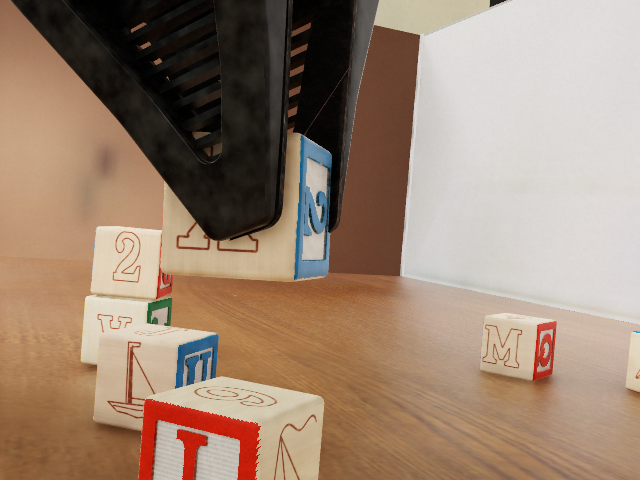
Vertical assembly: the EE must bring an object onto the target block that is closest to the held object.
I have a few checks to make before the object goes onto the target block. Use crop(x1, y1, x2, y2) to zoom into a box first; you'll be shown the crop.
crop(40, 110, 410, 480)
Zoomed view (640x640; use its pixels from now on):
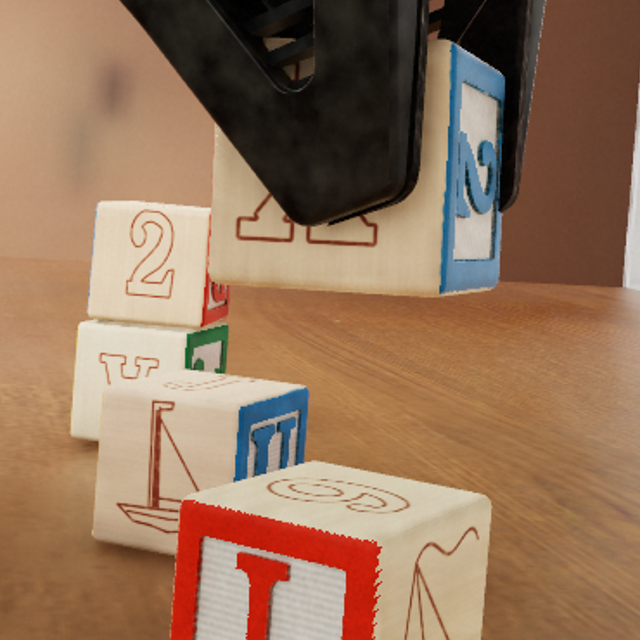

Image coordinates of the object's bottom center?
[361, 287]

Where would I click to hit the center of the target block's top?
[342, 494]

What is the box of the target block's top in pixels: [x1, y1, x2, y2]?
[176, 457, 496, 541]

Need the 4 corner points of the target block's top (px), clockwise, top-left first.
[176, 494], [312, 457], [496, 494], [381, 541]

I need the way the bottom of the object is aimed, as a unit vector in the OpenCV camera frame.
[-0.05, 1.00, -0.01]

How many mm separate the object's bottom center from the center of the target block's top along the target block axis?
27 mm

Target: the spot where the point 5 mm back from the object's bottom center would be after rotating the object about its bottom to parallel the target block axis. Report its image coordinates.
[364, 249]

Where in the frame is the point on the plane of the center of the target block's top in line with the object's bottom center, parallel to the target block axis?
[344, 494]

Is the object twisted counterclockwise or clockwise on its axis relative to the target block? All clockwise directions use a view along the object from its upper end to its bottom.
Counterclockwise

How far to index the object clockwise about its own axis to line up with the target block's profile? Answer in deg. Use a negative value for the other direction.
12.6

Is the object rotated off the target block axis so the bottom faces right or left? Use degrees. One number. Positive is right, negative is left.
1.7

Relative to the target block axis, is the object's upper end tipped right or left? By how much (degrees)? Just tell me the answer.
1.7° left

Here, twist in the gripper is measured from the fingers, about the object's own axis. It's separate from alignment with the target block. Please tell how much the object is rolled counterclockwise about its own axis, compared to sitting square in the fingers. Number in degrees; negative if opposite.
11.6

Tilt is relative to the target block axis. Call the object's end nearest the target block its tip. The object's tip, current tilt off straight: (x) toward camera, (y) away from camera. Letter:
x

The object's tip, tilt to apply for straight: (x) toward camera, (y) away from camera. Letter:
y
